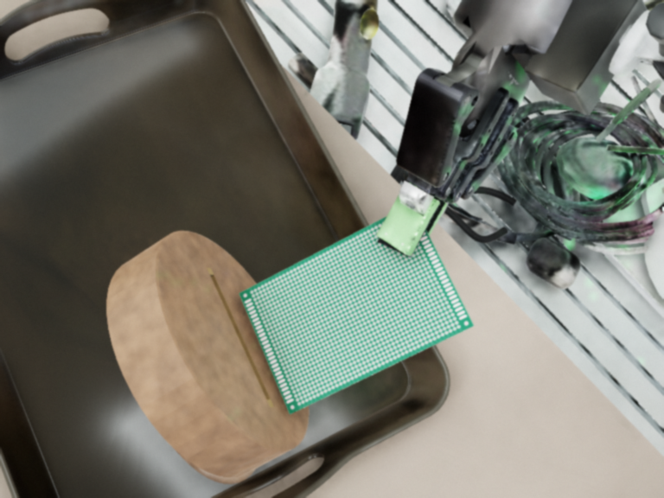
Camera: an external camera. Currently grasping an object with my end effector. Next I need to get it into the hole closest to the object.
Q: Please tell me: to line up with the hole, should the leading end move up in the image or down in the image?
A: Up
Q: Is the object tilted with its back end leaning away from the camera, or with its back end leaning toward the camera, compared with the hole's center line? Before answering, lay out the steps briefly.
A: If it were straight, the object would be seen about 67° from end-on
It's seen about 72° from end-on
Its back end leans 72 - 67 = 5° away from the camera, so its leading end points toward the camera
=> Away
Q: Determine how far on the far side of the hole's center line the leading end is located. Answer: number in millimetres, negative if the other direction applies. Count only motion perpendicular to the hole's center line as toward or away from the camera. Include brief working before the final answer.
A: Leading end at (264, 352), hole at (239, 335)
Gap along the axis ≈ 3.8 mm
Pushed straight in, it lands at (259, 355)
Its miss has a component of 7.1 px away from the camera
Scale that way ≈ 0.69 px/mm
Offset = 7.1 / 0.69 = 10.3 mm
=> 10.3
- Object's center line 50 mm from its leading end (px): (336, 316)
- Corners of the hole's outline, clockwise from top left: (209, 274), (213, 275), (270, 399), (266, 400)
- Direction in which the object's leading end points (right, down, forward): [-0.87, 0.45, 0.18]
